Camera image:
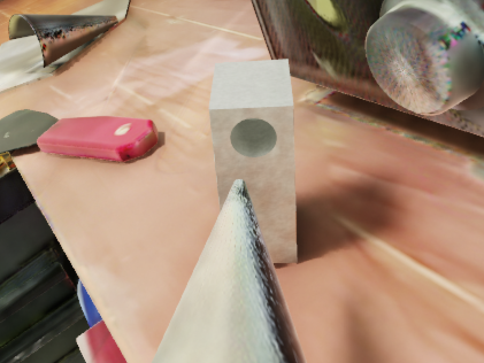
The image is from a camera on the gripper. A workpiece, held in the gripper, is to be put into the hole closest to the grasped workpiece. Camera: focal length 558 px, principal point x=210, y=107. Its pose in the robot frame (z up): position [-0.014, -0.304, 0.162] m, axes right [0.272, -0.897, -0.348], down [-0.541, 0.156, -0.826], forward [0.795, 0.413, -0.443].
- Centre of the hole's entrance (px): x=253, y=138
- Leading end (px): x=239, y=180
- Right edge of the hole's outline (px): x=276, y=138
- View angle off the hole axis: 32.7°
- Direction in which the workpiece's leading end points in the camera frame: [0.07, -0.48, 0.88]
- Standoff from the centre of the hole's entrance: 19.0 mm
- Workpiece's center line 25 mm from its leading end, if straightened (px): x=237, y=233
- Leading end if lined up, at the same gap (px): x=253, y=170
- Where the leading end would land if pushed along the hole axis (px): x=241, y=148
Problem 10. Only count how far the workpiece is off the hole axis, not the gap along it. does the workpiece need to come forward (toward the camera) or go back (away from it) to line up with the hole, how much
forward, 4.3 mm
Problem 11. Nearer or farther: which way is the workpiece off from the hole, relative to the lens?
Farther
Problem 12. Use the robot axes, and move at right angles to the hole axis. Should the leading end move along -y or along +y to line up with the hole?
-y
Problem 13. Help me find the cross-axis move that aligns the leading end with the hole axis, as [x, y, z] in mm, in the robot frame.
[1.2, -5.3, 2.6]
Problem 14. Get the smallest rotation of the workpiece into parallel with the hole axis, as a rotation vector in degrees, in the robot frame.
[0, -1, 0]
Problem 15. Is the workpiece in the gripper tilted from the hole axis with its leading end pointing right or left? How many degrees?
0.3° right
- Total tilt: 1.1°
